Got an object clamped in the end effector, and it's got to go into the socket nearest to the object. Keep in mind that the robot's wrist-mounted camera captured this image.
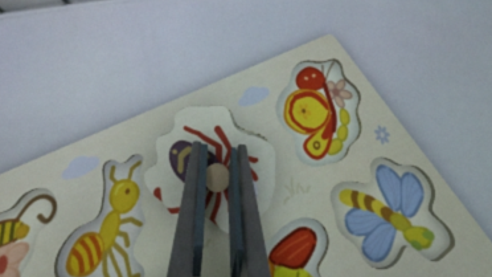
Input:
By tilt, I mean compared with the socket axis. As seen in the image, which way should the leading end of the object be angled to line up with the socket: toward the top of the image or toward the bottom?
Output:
bottom

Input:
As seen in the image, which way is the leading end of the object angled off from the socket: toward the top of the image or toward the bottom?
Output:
top

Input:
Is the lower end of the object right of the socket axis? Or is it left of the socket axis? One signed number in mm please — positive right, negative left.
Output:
-5

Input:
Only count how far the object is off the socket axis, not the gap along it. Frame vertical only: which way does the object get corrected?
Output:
Toward the top

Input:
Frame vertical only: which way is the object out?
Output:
Toward the bottom
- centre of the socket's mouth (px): x=219, y=158
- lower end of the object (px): x=211, y=167
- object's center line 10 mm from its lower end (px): x=211, y=174
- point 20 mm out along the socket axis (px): x=219, y=154
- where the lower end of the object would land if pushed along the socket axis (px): x=211, y=171
